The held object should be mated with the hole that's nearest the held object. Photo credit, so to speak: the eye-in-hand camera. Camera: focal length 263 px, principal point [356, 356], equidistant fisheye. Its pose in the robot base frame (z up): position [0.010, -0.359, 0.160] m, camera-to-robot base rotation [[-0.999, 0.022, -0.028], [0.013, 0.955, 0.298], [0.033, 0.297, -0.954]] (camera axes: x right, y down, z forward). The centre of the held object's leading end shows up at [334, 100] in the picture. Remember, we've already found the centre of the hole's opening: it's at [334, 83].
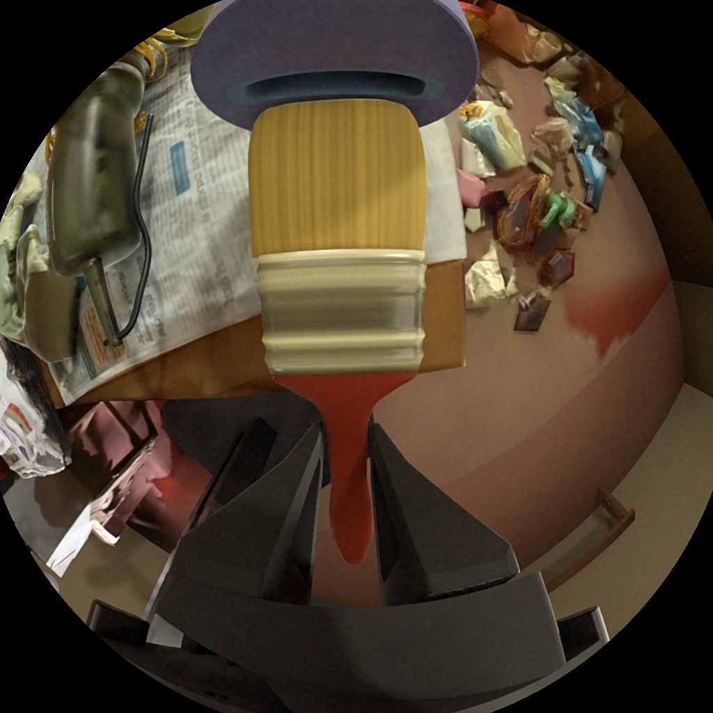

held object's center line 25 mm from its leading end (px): [334, 154]
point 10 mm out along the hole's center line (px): [334, 103]
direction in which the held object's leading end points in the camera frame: [-0.02, -0.95, -0.32]
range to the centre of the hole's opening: 10.4 cm
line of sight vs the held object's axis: 52°
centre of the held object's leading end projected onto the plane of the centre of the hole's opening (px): [334, 97]
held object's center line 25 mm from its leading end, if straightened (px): [334, 154]
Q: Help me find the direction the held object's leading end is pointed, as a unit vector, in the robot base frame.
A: [0.01, -1.00, 0.02]
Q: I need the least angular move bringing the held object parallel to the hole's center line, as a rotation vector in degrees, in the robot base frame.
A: [1, 0, 0]
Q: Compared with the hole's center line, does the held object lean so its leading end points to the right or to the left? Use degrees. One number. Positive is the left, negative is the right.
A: 0
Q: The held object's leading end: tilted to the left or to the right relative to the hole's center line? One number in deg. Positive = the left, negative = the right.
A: 0
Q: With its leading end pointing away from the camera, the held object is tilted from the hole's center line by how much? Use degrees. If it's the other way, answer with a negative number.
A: -1
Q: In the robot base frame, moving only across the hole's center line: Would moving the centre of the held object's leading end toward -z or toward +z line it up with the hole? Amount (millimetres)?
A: 8.9 mm +z
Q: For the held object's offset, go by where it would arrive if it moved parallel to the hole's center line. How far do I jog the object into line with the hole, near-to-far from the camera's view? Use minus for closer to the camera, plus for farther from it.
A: -8.9 mm
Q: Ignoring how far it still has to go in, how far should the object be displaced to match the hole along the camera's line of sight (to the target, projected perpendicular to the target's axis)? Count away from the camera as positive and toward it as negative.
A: -8.9 mm
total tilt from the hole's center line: 1°
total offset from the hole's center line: 8.9 mm
